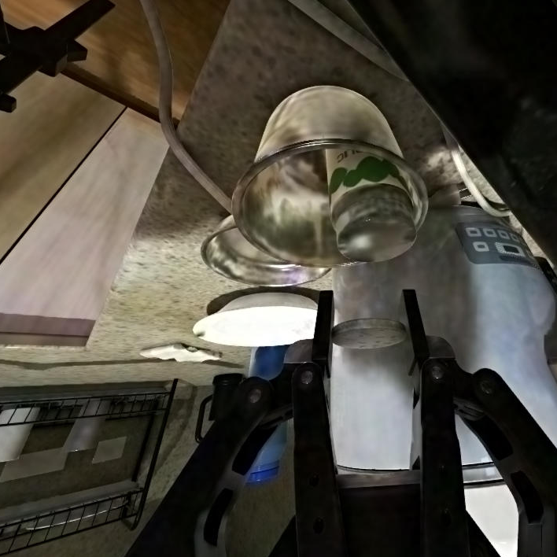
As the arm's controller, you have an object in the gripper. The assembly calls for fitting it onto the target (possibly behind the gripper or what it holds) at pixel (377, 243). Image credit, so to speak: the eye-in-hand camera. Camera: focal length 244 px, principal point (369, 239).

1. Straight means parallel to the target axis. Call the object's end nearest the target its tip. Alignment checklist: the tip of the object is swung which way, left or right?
right
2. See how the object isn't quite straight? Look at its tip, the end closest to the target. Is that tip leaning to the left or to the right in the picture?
Right
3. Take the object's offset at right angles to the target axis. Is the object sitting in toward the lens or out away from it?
out
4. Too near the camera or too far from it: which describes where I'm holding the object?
Too far from it.
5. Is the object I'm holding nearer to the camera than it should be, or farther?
It's farther than it should be.
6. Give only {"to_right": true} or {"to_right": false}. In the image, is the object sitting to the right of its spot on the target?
{"to_right": false}
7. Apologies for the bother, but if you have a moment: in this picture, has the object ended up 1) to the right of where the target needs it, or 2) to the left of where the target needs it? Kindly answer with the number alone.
2
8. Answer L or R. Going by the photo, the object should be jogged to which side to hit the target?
R
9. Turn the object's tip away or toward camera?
toward
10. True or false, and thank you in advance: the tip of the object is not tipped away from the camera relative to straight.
False
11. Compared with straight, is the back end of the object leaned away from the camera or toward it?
Toward the camera
